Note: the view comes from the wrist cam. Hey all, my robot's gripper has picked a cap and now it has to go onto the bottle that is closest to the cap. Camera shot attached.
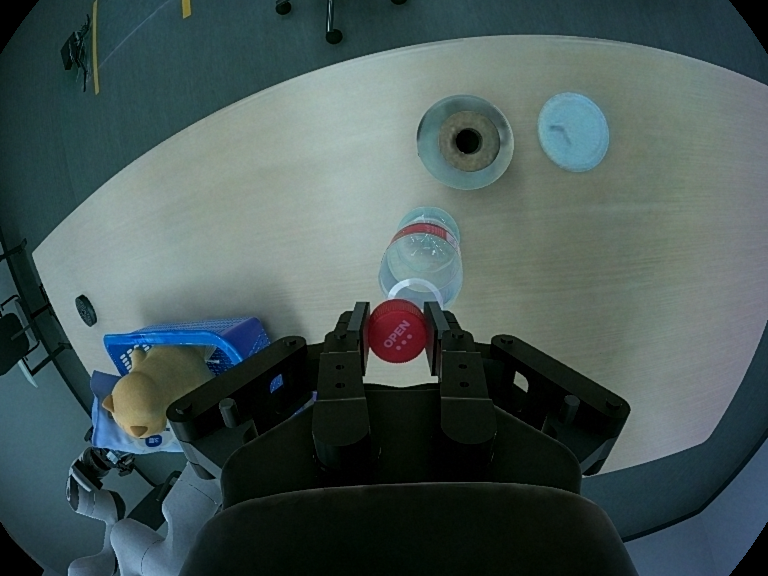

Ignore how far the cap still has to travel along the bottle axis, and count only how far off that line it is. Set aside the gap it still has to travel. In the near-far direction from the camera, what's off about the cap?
It's too far from the camera.
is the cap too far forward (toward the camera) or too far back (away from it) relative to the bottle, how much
too far back, 1.3 mm
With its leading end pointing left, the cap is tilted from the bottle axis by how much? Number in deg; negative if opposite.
7
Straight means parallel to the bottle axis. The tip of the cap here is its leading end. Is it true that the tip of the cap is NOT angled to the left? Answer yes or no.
no
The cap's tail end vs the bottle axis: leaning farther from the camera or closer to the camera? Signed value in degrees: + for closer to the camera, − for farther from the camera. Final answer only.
11
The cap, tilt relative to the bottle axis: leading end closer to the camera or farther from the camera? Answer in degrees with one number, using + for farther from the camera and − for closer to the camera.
11
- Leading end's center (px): [397, 325]
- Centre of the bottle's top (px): [414, 304]
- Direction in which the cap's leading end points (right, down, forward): [0.02, -0.29, 0.96]
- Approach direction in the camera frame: [0.19, -0.44, 0.88]
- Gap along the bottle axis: 22.7 mm
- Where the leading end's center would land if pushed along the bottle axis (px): [403, 303]
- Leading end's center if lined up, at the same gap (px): [410, 326]
